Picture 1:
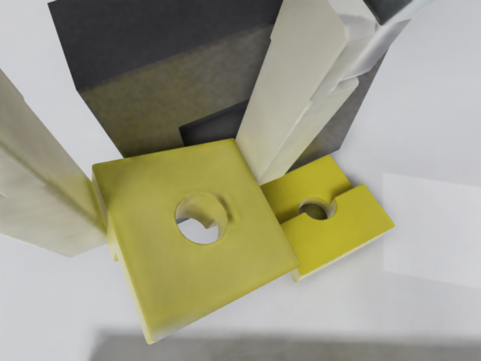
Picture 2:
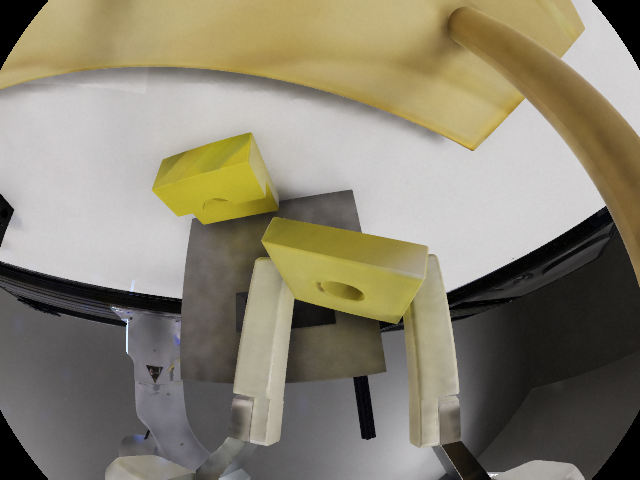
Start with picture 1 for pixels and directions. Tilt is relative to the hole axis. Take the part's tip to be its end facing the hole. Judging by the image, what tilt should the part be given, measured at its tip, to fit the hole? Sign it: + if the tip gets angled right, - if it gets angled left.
-2°

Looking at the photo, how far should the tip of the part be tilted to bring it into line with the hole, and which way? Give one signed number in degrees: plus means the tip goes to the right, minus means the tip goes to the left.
-2°

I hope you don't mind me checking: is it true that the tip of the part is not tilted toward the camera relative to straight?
No

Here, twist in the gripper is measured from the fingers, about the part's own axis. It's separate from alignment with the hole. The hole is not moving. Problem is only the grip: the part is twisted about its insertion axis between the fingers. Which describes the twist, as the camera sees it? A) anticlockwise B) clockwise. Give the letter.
B

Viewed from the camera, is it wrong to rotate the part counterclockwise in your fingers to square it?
No

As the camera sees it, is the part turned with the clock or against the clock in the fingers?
with

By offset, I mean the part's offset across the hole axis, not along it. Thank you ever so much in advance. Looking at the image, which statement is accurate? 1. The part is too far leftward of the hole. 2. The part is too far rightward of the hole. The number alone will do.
1

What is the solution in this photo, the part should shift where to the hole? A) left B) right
B

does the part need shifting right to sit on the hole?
yes

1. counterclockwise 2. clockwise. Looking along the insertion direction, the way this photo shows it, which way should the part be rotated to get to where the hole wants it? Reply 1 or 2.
1

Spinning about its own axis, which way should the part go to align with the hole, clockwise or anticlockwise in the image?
It should go anticlockwise.

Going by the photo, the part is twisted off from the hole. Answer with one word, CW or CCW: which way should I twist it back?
CCW
